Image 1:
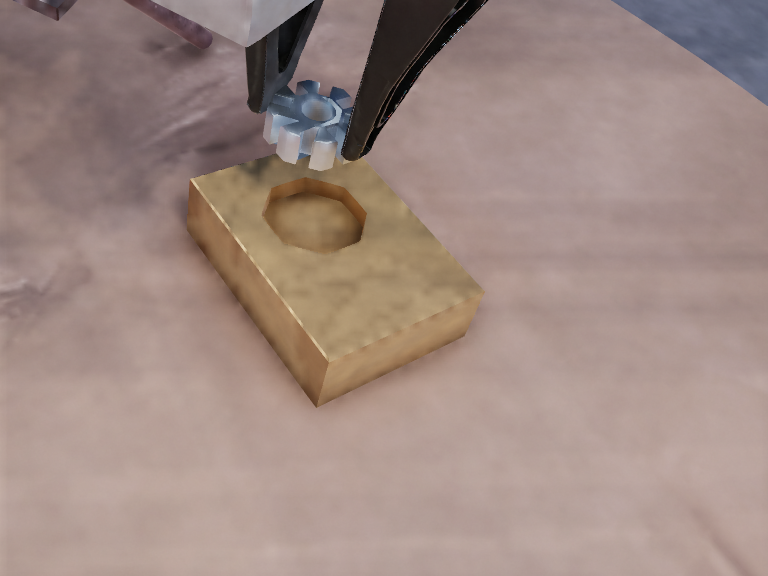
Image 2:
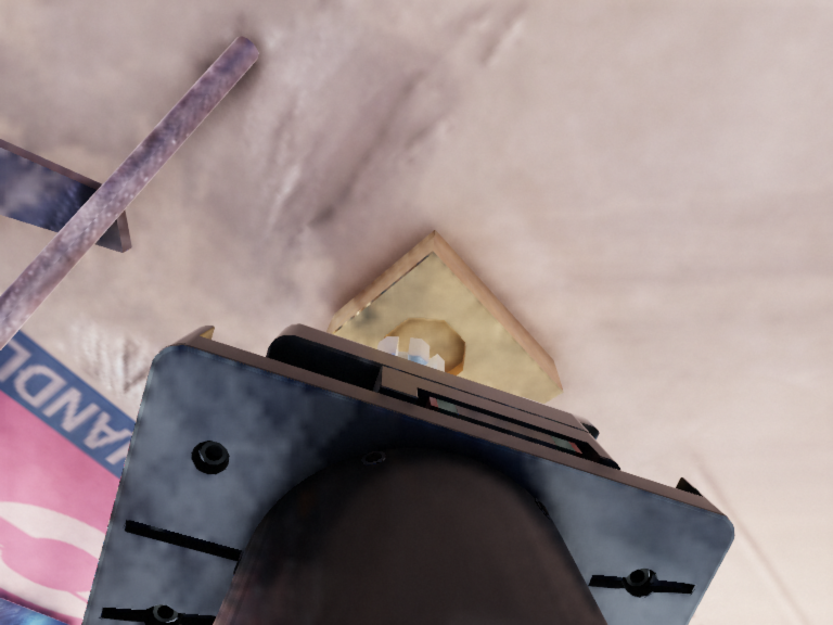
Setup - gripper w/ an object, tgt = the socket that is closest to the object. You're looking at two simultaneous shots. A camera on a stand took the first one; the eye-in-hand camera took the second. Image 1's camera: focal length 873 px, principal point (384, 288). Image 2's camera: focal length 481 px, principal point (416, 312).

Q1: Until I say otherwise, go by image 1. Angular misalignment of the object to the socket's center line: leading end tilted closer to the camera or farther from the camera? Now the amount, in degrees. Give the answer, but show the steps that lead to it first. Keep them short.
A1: If it were straight, the object would be seen about 51° from end-on
It's seen about 51° from end-on
Its tail end leans 51 - 51 = 0°
=> 0°
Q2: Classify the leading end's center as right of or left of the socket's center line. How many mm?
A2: Left, 6.3 mm
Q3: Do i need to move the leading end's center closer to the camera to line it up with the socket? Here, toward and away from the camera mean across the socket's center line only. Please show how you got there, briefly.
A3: Image 1: leading end at (311, 138), socket at (315, 214)
Image 2: leading end at (403, 370), socket at (424, 354)
Let g be the gap along the axis, d the offset away from image 1's camera, and s the offset to the right in image 1
s ≈ -6.3 mm
In image 1 it looks 24.4 mm out along the axis: 0.72 g + 0.69 d + 0.01 s = 24.4
In image 2 it looks 7.2 mm out along the axis: 0.55 g - 0.83 d - 0.09 s = 7.2
Solving: g = 25.5 mm, d = 8.9 mm
=> Yes
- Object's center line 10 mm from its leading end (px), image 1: (316, 114)
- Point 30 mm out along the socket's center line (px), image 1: (329, 148)
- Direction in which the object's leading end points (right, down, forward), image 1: [-0.22, 0.64, 0.73]
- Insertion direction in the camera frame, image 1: [-0.21, 0.65, 0.73]
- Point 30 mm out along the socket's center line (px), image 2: (419, 397)
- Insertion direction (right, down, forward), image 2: [0.07, -0.47, 0.88]
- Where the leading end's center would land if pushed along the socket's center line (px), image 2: (409, 336)
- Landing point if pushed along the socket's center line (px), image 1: (301, 193)
